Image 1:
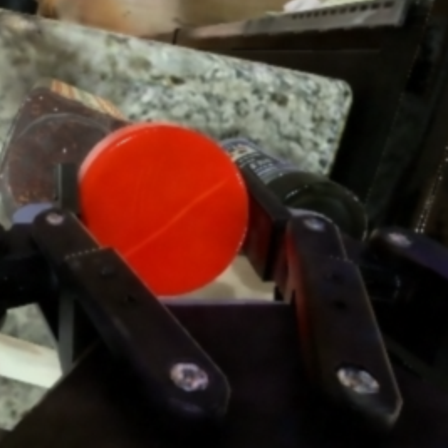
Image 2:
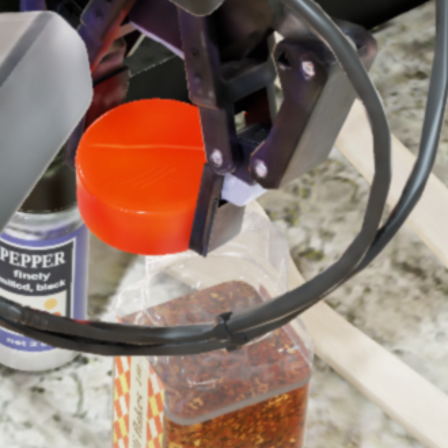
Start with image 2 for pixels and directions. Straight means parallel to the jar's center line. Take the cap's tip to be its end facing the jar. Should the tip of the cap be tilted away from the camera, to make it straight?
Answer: No

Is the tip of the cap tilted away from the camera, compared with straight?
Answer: Yes

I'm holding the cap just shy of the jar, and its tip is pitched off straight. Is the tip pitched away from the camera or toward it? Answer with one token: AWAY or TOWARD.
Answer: AWAY

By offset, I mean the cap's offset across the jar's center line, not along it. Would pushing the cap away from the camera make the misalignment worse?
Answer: Yes

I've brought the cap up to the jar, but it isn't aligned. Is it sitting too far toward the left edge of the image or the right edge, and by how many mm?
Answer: The left edge, 22 mm

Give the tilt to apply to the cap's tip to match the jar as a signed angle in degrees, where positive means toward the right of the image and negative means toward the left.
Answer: -4°

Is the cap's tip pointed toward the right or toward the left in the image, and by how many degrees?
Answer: Toward the right, 4°
